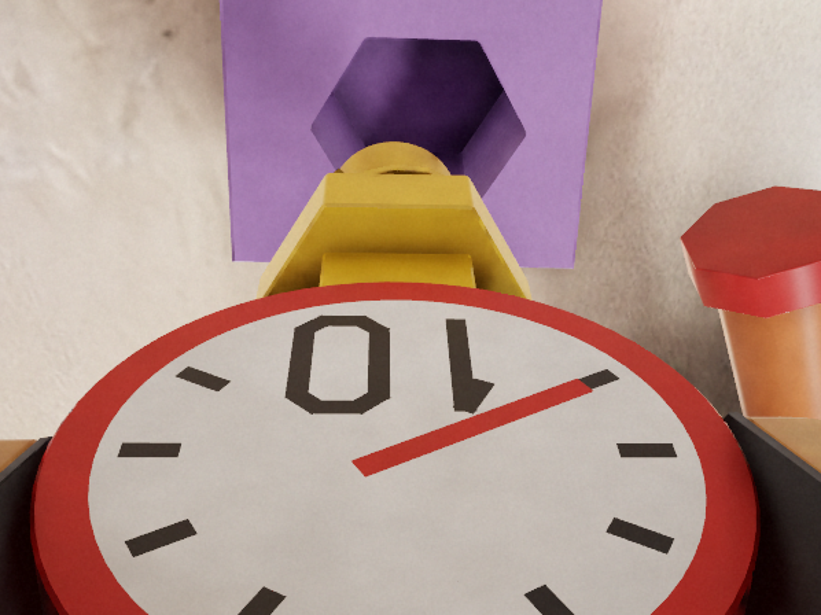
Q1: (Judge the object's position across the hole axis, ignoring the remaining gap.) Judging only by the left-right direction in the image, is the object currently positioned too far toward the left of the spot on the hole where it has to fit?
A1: Yes
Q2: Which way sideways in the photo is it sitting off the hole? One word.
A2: left
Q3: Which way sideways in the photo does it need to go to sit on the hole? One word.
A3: right
